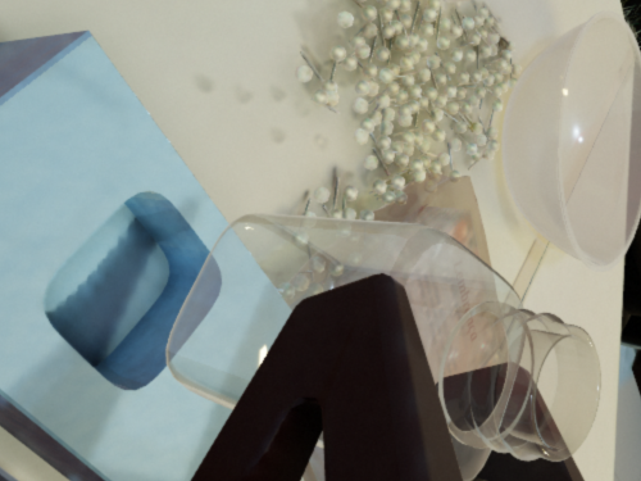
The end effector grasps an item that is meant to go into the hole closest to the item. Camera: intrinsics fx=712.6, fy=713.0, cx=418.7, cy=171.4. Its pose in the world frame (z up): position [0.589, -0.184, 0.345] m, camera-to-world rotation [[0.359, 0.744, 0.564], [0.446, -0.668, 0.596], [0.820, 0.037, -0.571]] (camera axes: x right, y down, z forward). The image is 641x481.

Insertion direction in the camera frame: [-0.82, -0.04, 0.57]
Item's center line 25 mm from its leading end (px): (357, 341)

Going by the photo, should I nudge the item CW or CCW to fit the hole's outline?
Nudge it 17° CW.

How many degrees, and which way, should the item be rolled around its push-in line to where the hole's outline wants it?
17° clockwise.

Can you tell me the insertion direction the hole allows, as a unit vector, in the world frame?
[0.00, 0.00, -1.00]
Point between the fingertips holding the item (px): (420, 335)
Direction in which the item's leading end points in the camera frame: [-0.72, 0.00, 0.69]

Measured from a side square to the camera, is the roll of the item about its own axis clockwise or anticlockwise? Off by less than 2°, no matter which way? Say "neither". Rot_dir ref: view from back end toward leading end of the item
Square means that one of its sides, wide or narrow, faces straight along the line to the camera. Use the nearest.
Clockwise

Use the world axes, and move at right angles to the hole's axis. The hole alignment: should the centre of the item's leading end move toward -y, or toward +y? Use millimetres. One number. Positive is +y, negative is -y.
0.2
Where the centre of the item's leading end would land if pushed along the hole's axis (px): (141, 290)

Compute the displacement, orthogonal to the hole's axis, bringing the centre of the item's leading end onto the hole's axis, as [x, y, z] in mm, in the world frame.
[0.2, 0.2, 0.0]
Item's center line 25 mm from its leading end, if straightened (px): (376, 342)

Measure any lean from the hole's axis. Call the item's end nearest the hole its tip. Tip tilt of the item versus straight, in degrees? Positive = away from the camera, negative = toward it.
+9°

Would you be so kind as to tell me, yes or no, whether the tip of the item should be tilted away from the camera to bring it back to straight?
No

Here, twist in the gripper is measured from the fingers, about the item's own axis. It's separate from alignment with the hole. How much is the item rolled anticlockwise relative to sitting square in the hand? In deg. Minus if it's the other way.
0
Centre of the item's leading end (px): (257, 316)
